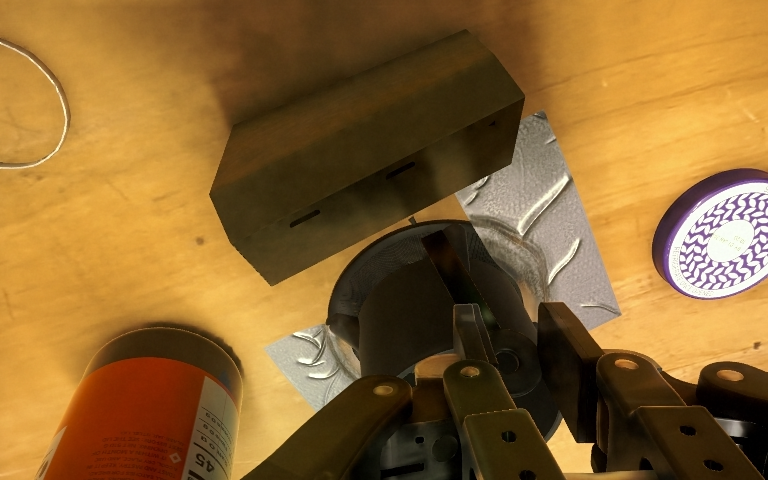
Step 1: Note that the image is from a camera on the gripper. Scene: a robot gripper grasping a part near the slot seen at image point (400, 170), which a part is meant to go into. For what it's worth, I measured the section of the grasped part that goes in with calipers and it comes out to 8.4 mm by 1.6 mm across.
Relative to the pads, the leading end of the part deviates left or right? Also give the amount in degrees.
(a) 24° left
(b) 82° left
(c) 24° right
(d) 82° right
a
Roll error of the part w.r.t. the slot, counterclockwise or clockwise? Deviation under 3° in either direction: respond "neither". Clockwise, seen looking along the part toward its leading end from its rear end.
Clockwise
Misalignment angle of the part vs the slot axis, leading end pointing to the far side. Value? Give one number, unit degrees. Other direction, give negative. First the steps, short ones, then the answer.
If it were straight, the part would be seen about 70° from end-on
It's seen about 66° from end-on
Its rear end leans 70 - 66 = 4° to the near side, so its leading end points to the far side
Answer: 4
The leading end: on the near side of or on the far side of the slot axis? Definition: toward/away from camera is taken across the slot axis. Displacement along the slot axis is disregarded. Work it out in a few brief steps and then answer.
Leading end at (430, 234), slot at (400, 170)
Gap along the axis ≈ 16.3 mm
Pushed straight in, it lands at (407, 194)
Its miss has a component of 24.8 px to the far side
Scale that way ≈ 1.35 px/mm
Offset = 24.8 / 1.35 = 18.4 mm
Answer: Far side
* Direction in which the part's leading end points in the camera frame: [-0.43, -0.79, 0.44]
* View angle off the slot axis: 63°
